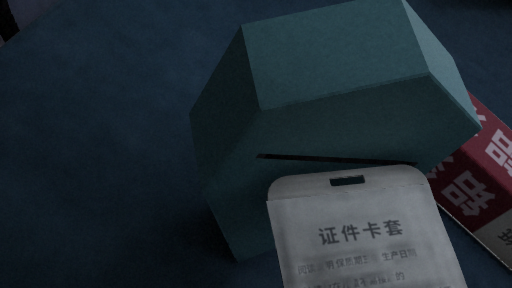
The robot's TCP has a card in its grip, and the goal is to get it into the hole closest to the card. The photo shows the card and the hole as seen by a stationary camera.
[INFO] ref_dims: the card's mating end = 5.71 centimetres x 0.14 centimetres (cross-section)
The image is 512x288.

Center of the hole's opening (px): (342, 160)
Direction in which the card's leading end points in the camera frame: [-0.18, -0.85, 0.50]
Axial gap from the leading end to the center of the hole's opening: 2.9 mm
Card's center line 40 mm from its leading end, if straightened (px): (375, 282)
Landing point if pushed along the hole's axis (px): (341, 162)
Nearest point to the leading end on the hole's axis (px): (344, 167)
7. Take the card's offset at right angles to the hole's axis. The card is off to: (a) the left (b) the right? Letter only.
a
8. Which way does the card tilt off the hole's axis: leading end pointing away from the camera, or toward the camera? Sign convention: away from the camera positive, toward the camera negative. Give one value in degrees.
1
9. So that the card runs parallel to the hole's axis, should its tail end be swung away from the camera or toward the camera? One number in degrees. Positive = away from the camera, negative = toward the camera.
1
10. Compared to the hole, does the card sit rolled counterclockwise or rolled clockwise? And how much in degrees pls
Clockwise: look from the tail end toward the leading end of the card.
Counterclockwise, 18 deg
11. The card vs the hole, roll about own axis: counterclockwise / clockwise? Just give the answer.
Counterclockwise
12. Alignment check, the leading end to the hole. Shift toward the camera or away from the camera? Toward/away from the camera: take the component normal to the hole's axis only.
Toward
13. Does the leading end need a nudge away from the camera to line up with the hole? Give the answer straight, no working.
No
